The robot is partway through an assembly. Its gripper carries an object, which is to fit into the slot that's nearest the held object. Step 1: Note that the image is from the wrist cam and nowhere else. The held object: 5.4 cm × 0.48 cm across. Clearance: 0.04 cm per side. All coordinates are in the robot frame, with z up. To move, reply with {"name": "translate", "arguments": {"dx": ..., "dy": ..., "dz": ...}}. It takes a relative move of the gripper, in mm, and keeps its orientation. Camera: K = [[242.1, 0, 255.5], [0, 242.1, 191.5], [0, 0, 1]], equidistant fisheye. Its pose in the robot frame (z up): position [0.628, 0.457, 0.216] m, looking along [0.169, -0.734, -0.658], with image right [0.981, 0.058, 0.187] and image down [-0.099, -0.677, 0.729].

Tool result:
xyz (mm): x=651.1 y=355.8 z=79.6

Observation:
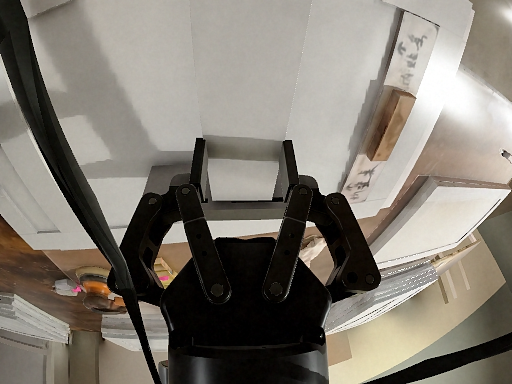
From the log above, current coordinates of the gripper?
x=651.1 y=355.8 z=79.6
